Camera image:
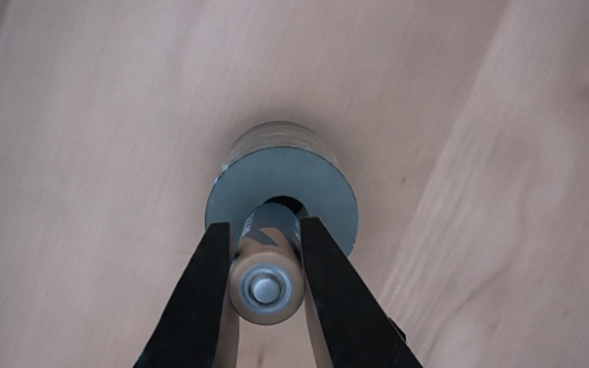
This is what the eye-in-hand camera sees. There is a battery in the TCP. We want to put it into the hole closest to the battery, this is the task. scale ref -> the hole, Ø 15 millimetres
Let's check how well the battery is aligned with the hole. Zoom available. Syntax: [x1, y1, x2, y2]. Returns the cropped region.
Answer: [180, 150, 370, 340]
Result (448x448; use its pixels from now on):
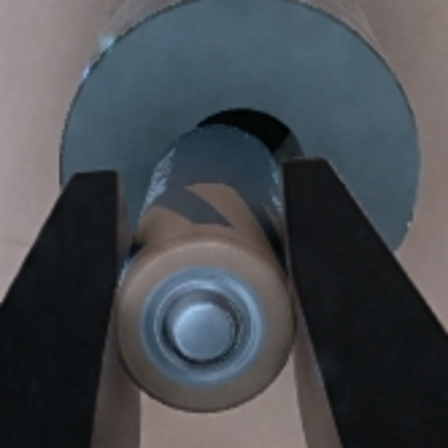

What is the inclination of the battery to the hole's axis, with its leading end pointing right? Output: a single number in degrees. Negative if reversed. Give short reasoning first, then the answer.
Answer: Leading end at (217, 187)
50 mm back along its center line: (202, 331)
If it were straight, that would be at (215, 386)
The difference has a component of 12.1 px left
At about 13.26 px/mm, that's 12.1 / 13.26 = 0.9 mm
Its back end leans asin(0.9 / 50) = 1° that way, so its leading end points right
Answer: 1

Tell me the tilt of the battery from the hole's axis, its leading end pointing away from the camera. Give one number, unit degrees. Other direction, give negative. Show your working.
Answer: Leading end at (217, 187)
50 mm back along its center line: (202, 331)
If it were straight, that would be at (215, 386)
The difference has a component of 54.2 px toward the camera
At about 12.31 px/mm, that's 54.2 / 12.31 = 4.4 mm
Its back end leans asin(4.4 / 50) = 5° that way, so its leading end points away from the camera
Answer: 5

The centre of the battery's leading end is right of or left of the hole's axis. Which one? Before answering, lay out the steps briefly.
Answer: Leading end at (217, 187), hole at (240, 172)
Gap along the axis ≈ 6.1 mm
Pushed straight in, it lands at (217, 171)
Its miss has a component of 23.8 px left
Scale that way ≈ 8.79 px/mm
Offset = 23.8 / 8.79 = 2.7 mm
Answer: left
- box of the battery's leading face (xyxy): [152, 123, 281, 250]
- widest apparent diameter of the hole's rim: 132 px
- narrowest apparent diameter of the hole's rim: 125 px
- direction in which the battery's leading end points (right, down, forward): [-0.01, -0.14, 0.99]
